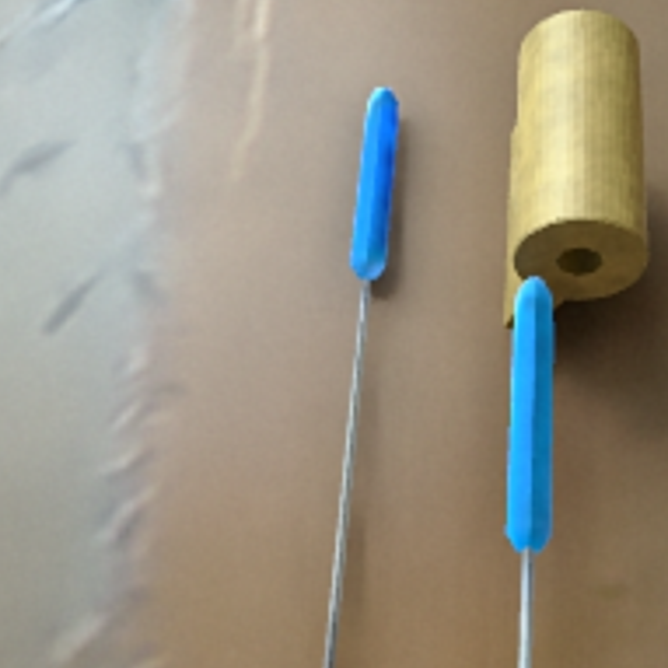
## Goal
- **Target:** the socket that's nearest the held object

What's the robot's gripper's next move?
Tilt the held object's tail end 3.7 degrees farther from the camera, pivoting on its leading end. Shift the held object 6.9 mm right. Then slide it straight in.
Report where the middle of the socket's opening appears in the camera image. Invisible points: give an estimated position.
(579, 261)
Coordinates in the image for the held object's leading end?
(534, 283)
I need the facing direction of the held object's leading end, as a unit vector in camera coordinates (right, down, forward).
[0.08, -0.82, 0.57]
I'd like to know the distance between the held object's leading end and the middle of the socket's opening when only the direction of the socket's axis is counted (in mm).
4.4
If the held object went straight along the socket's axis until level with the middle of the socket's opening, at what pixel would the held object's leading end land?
(535, 260)
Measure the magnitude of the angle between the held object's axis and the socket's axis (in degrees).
3.7
